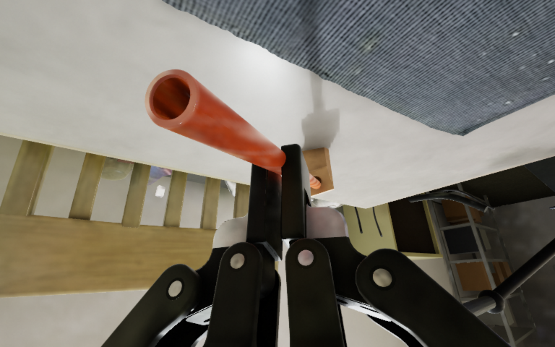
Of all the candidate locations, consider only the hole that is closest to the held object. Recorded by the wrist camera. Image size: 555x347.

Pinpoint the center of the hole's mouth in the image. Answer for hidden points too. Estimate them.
(314, 181)
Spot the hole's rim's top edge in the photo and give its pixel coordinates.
(314, 174)
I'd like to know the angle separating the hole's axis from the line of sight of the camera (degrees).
5°
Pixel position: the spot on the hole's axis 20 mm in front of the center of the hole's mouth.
(312, 180)
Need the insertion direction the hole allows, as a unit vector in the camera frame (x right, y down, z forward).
[0.21, 0.09, 0.97]
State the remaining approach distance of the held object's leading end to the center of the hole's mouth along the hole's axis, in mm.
Can't tell exactly from nearly end-on: probably 0 to 17 mm. A side view would settle it.
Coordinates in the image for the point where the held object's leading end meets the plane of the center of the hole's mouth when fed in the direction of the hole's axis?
(316, 184)
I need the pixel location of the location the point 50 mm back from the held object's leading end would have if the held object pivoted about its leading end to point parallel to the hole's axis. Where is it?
(312, 181)
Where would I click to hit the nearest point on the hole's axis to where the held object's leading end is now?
(314, 181)
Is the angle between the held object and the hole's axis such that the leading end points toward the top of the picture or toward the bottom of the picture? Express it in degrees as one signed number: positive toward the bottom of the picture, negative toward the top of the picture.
+1
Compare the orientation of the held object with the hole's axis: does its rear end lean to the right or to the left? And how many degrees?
left, 1°
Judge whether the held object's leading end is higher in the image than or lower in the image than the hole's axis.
lower
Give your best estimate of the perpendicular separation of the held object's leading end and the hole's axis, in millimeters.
4 mm
